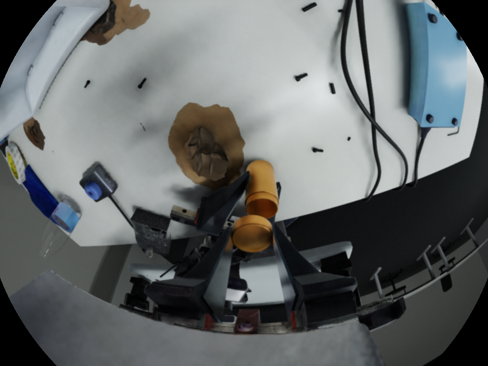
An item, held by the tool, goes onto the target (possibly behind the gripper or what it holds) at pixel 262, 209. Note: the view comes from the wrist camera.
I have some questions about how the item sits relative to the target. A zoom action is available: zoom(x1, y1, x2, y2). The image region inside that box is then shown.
zoom(200, 150, 300, 250)
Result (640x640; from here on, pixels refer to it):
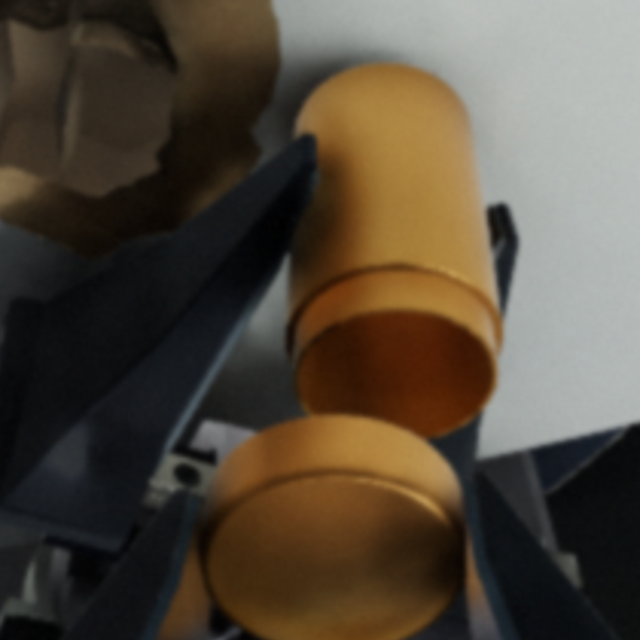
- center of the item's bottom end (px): (334, 515)
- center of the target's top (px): (395, 380)
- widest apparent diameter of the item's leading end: 259 px
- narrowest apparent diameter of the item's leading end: 188 px
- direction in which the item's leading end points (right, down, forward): [0.04, -0.47, 0.88]
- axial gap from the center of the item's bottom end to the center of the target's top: 27.7 mm
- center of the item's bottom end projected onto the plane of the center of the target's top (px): (335, 357)
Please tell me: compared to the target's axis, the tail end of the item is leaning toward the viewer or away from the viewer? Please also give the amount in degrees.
12.2 degrees toward
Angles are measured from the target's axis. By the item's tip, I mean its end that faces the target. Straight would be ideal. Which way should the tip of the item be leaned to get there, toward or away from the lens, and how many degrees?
Toward the lens, 12.2°
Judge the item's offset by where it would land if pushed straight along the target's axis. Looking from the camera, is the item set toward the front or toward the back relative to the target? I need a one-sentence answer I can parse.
It is set toward the front.
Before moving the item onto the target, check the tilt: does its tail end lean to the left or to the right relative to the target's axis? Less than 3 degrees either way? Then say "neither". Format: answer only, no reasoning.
neither
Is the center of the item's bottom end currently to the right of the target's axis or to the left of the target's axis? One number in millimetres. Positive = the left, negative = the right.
8.8
